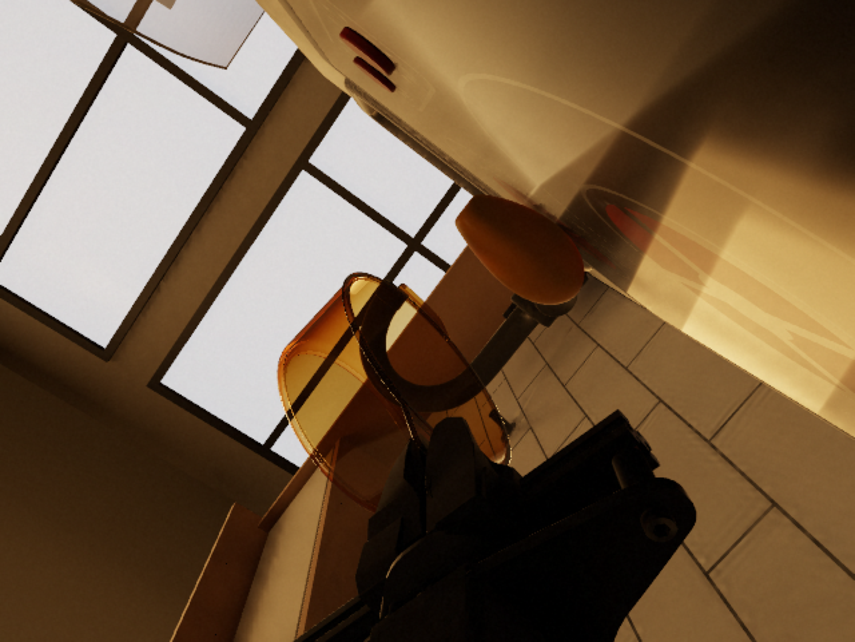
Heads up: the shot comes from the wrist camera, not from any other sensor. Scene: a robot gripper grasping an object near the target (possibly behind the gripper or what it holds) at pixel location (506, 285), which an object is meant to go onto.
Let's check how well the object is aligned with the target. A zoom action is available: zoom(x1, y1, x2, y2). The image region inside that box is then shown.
zoom(220, 200, 600, 580)
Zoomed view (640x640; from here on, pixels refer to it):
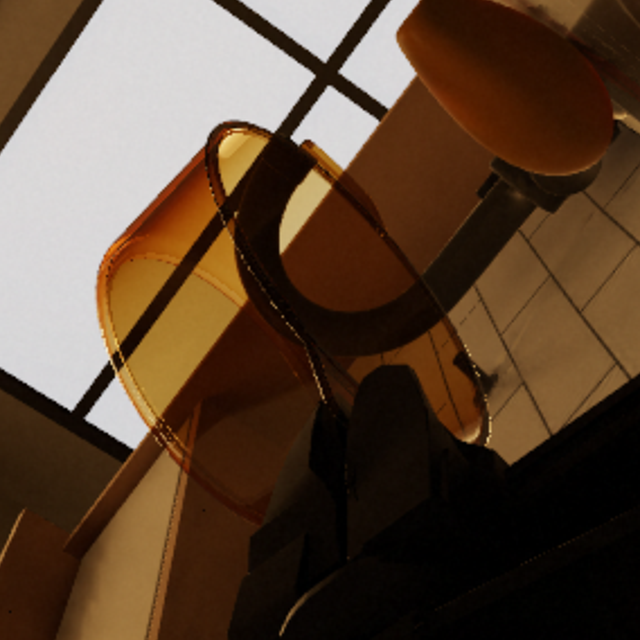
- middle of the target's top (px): [482, 143]

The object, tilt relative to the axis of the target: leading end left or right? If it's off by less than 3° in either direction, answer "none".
right
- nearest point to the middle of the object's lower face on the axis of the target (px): [370, 287]

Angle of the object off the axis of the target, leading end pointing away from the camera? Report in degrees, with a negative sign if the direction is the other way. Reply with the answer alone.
-4

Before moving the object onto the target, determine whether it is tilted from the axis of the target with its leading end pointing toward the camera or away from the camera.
toward
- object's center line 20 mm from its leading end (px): [288, 334]
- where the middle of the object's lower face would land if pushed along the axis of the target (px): [469, 133]
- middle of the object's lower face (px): [358, 277]

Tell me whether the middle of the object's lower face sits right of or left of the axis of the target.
left

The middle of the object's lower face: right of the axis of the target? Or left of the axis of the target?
left

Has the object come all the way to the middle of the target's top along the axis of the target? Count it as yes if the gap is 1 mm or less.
no
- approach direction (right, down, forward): [0.59, -0.78, -0.18]
